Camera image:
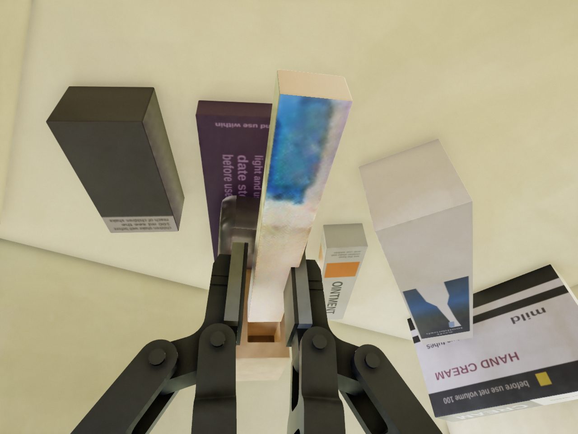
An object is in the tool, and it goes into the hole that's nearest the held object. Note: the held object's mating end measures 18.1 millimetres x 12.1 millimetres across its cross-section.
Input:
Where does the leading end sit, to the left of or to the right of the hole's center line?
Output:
left
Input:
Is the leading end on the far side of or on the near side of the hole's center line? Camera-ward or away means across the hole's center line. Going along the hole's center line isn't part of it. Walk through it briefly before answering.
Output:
Leading end at (264, 311), hole at (263, 331)
Gap along the axis ≈ 16.5 mm
Pushed straight in, it lands at (261, 323)
Its miss has a component of 6.3 px to the far side
Scale that way ≈ 1.7 px/mm
Offset = 6.3 / 1.7 = 3.7 mm
So: far side
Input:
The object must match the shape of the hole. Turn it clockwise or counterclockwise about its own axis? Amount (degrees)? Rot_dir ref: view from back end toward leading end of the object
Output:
clockwise, 1°
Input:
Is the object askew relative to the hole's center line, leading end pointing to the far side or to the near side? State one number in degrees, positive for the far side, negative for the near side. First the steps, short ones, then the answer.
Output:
Leading end at (264, 311)
50 mm back along its center line: (275, 262)
If it were straight, that would be at (276, 263)
The difference has a component of 0.5 px to the far side
At about 1.98 px/mm, that's 0.5 / 1.98 = 0.3 mm
Its back end leans asin(0.3 / 50) = 0° that way
So: 0
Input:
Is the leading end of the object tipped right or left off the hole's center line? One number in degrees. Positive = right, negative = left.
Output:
1
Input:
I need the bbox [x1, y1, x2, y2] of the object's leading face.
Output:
[247, 301, 281, 322]
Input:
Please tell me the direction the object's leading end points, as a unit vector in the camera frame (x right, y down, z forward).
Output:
[-0.15, 0.64, 0.76]
